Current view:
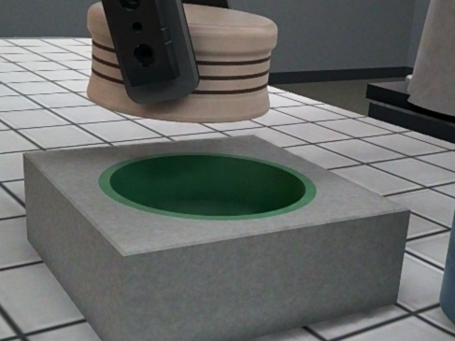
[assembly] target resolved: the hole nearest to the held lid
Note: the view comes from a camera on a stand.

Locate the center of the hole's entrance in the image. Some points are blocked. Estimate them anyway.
(208, 181)
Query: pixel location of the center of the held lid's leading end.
(179, 100)
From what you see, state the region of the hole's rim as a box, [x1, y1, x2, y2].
[110, 155, 305, 215]
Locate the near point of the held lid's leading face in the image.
(176, 122)
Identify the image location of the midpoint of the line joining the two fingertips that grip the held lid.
(192, 75)
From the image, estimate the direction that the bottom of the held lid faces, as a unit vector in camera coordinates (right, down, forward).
[-0.10, 0.92, 0.37]
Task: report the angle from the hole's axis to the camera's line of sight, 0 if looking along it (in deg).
72°
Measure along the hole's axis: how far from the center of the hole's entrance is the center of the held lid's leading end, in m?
0.0230 m
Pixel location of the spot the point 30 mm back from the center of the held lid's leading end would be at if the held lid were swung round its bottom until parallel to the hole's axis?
(182, 13)
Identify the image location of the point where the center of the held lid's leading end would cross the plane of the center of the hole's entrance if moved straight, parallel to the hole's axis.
(178, 162)
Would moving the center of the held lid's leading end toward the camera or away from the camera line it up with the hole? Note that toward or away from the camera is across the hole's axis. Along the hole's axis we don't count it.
toward
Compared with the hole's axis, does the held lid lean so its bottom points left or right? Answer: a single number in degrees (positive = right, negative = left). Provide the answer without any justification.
-2
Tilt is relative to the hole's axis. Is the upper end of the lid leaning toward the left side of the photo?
No
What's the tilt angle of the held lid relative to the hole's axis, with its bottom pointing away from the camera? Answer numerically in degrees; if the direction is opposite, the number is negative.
1
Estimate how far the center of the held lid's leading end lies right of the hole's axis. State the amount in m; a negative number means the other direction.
-0.0112
